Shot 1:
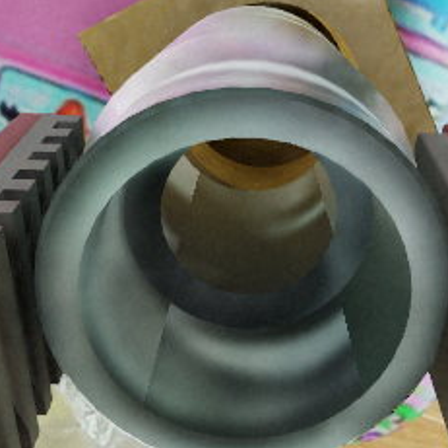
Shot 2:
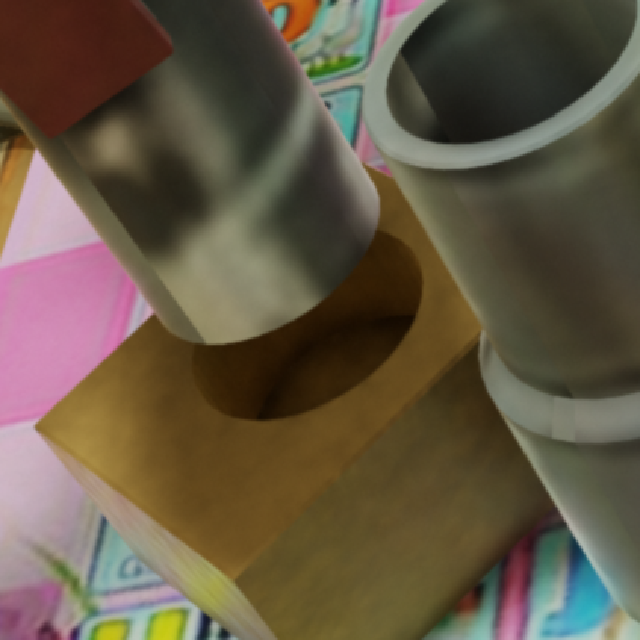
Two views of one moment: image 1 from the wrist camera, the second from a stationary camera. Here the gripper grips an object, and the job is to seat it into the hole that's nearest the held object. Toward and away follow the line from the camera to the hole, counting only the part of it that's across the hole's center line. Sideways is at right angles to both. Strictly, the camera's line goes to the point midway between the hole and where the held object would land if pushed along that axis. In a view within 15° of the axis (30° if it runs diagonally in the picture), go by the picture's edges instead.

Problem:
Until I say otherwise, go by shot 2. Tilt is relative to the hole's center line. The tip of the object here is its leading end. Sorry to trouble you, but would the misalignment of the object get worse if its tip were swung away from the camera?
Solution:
No
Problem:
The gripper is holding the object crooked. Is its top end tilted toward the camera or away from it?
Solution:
away
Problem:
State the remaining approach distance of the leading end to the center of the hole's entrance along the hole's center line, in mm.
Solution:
12 mm
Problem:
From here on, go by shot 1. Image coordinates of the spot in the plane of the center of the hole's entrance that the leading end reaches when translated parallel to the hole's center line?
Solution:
(251, 100)
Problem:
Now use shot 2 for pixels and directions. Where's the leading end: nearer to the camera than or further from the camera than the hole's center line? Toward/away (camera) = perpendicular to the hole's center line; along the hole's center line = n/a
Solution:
further
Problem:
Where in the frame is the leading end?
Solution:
(265, 250)
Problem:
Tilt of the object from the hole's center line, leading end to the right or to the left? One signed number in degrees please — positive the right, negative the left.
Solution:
0
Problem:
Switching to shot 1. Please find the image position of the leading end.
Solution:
(252, 111)
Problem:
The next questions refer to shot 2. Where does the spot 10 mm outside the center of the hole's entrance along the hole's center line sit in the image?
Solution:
(274, 274)
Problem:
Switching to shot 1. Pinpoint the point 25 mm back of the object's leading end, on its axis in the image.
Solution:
(251, 146)
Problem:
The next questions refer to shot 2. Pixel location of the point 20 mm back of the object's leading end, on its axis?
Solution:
(198, 148)
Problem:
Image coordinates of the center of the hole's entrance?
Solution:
(305, 321)
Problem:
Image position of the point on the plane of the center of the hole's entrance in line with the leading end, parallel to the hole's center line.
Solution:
(302, 306)
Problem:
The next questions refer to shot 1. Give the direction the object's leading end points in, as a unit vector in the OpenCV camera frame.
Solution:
[-0.01, -0.36, 0.93]
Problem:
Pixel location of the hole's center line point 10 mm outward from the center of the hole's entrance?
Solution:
(271, 111)
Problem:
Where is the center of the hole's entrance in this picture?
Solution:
(268, 101)
